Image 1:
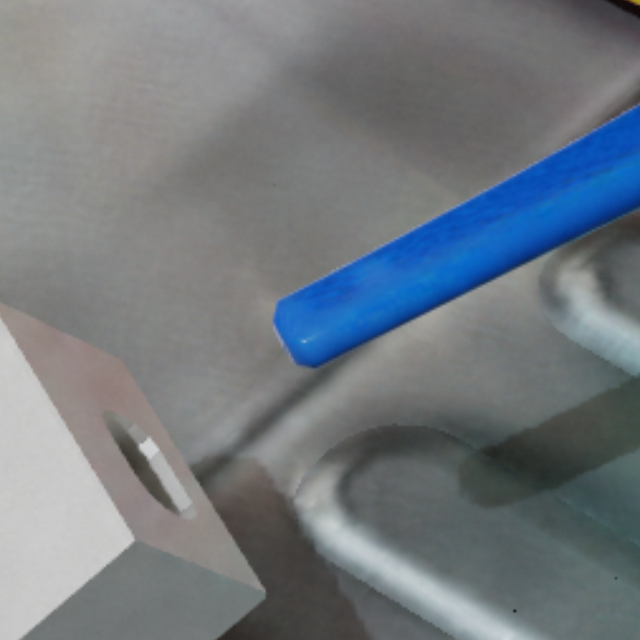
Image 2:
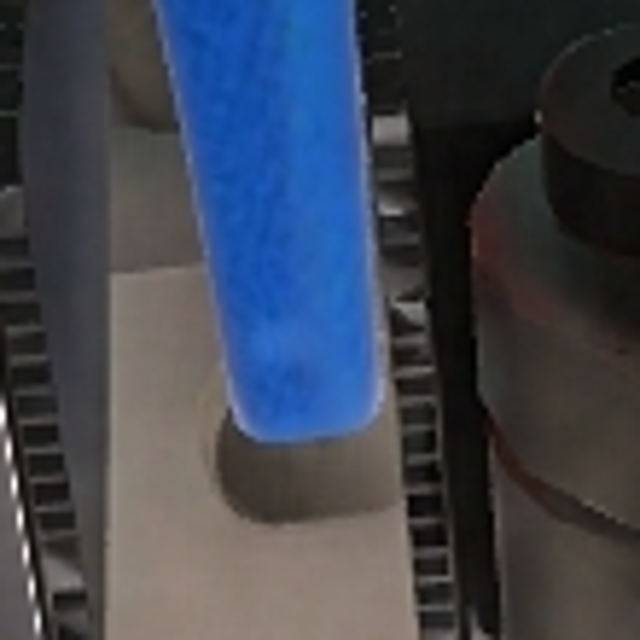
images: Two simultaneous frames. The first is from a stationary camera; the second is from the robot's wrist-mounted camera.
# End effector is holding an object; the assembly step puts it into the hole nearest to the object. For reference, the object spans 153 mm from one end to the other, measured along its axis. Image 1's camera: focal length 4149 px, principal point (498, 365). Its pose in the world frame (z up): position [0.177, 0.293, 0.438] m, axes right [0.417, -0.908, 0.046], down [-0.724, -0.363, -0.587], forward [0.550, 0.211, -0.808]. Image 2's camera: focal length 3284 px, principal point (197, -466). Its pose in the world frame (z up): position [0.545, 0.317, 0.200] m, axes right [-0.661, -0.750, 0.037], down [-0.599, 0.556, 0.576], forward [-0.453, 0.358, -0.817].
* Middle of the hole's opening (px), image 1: (149, 464)
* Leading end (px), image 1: (283, 342)
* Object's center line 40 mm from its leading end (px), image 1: (596, 177)
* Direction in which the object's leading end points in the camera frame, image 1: [-0.86, 0.46, -0.20]
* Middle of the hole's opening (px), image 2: (316, 427)
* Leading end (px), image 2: (309, 410)
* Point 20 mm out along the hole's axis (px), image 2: (313, 399)
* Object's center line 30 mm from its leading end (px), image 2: (268, 113)
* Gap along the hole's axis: 21.0 mm
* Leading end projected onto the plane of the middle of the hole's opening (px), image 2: (313, 439)
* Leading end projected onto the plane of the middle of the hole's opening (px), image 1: (144, 461)
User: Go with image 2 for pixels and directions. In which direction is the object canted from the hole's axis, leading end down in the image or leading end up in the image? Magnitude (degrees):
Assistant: Down, 26°
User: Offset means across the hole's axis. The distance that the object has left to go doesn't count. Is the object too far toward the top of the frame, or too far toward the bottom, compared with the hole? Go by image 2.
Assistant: Too far toward the bottom
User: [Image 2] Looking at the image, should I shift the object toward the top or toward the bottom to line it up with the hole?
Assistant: Shift it toward the top of the image.
